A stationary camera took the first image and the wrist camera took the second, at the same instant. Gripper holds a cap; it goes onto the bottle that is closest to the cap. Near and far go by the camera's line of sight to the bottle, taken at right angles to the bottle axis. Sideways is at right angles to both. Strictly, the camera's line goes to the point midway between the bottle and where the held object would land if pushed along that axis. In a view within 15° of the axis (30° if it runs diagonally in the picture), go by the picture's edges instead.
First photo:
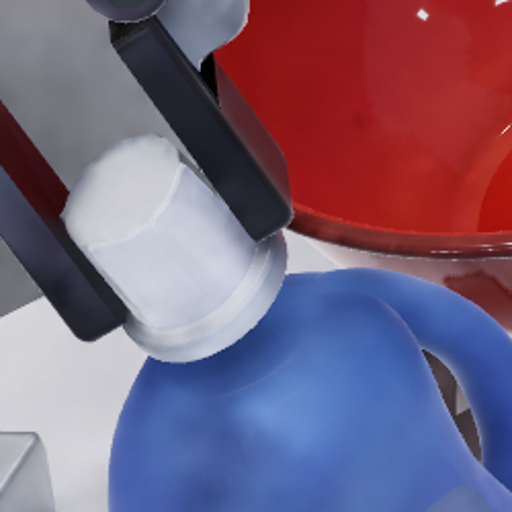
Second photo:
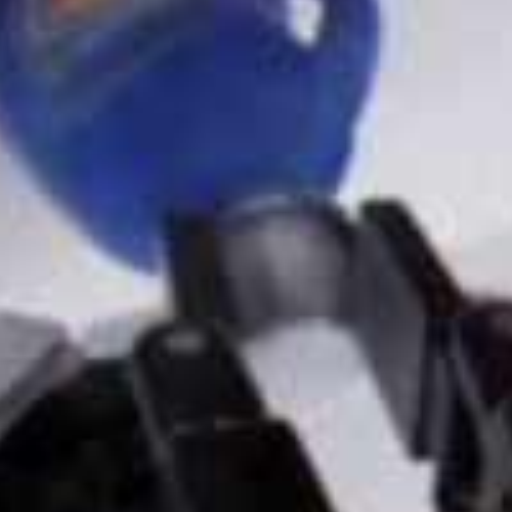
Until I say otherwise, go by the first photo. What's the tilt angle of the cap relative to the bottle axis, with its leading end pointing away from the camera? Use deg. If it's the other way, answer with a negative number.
7

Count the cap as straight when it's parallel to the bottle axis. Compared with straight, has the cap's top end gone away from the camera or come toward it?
Toward

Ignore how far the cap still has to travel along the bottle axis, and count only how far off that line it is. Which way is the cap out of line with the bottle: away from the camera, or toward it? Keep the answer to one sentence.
It is out of line toward the camera.

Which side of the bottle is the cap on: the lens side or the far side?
the lens side

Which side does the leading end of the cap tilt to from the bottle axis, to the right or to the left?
Right

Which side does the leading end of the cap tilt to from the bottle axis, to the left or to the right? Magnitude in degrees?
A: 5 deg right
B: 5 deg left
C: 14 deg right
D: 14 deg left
C

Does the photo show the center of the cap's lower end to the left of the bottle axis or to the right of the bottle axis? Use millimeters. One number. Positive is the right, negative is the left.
0.3
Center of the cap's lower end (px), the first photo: (210, 287)
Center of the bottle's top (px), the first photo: (231, 339)
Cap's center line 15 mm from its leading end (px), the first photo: (154, 226)
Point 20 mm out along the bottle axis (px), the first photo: (183, 233)
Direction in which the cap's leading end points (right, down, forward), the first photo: [0.49, 0.57, 0.66]
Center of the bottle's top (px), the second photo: (244, 200)
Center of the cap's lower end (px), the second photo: (273, 249)
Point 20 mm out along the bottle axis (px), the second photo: (292, 268)
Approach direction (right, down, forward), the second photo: [-0.21, -0.46, 0.86]
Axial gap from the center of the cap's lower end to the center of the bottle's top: 11.4 mm
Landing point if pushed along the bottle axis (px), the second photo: (247, 212)
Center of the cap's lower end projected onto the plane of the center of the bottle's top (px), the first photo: (237, 347)

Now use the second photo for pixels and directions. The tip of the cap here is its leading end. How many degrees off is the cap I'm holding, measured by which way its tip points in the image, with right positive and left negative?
16°

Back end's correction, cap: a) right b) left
a
